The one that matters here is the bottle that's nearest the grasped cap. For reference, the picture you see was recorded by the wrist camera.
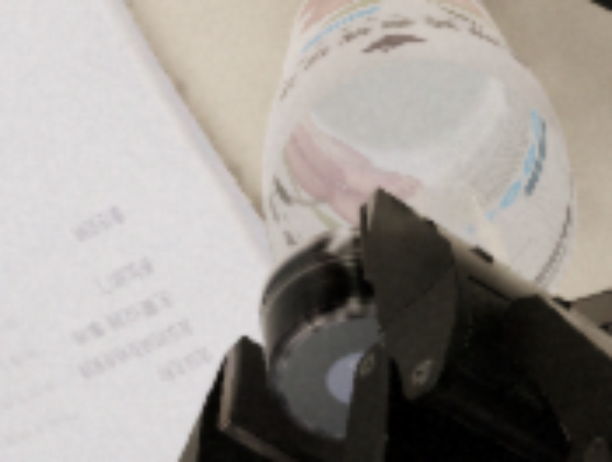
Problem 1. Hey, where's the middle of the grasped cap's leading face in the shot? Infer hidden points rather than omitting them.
[353, 301]
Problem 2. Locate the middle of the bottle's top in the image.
[436, 284]
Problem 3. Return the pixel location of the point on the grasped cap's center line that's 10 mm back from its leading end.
[358, 338]
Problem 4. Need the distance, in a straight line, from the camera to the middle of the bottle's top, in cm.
22.7 cm
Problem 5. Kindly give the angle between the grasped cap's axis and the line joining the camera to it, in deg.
39°
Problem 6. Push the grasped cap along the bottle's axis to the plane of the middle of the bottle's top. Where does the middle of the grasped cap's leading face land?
[353, 286]
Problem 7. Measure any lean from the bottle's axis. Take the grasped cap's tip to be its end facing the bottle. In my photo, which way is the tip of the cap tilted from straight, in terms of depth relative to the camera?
Toward the camera
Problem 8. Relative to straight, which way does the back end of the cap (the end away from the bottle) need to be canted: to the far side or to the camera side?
Camera side
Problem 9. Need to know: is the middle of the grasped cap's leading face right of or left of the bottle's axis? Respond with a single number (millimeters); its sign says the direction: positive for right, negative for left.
-14
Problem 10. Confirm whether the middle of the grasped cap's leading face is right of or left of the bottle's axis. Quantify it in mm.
left, 14 mm
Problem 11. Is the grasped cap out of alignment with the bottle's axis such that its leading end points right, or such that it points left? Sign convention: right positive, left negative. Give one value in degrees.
-3
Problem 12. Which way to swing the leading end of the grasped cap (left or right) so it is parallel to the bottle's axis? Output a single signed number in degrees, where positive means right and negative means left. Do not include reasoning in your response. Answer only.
3
